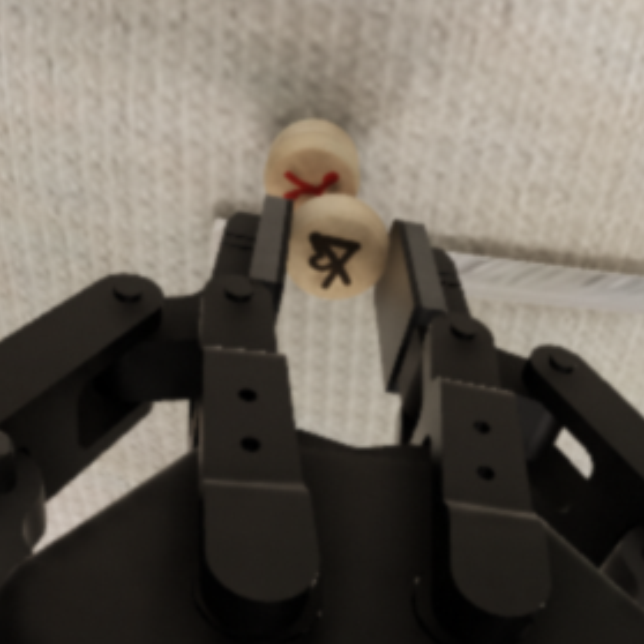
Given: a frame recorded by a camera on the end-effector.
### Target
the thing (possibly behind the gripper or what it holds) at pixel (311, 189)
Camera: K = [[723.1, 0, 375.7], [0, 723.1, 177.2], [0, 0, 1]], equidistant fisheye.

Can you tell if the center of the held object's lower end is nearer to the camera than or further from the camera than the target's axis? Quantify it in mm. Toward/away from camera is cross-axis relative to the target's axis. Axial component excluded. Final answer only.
further, 3.6 mm
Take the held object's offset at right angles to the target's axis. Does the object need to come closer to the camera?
Yes.
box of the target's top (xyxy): [266, 148, 356, 227]
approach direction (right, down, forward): [-0.05, -0.47, 0.88]
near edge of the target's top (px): (312, 147)
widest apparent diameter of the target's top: 91 px
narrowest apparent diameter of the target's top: 79 px
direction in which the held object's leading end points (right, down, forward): [-0.06, -0.45, 0.89]
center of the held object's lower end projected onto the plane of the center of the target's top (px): (334, 201)
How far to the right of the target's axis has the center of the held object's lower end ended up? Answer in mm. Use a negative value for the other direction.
6.0
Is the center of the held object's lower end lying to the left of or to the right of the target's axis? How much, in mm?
right, 6.0 mm
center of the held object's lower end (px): (334, 235)
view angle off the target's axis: 29°
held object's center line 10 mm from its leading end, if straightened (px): (335, 258)
